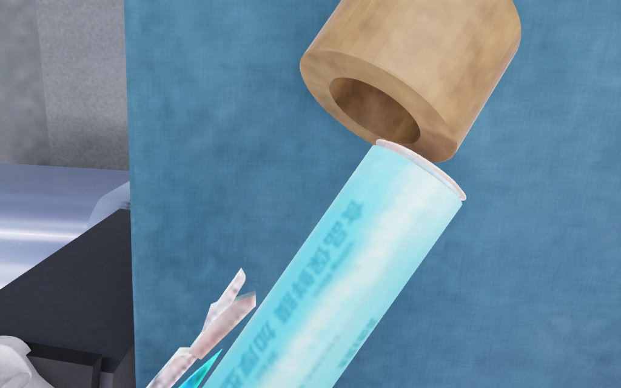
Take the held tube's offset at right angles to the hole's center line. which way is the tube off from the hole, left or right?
right

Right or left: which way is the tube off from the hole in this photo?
It's off to the right.

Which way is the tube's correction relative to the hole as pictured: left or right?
Left

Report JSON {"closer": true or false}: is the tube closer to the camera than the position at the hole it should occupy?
{"closer": true}

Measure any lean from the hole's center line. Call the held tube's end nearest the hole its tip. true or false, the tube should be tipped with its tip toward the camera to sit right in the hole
false

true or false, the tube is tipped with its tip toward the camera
true

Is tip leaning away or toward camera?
toward

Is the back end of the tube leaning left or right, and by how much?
Left, 3°
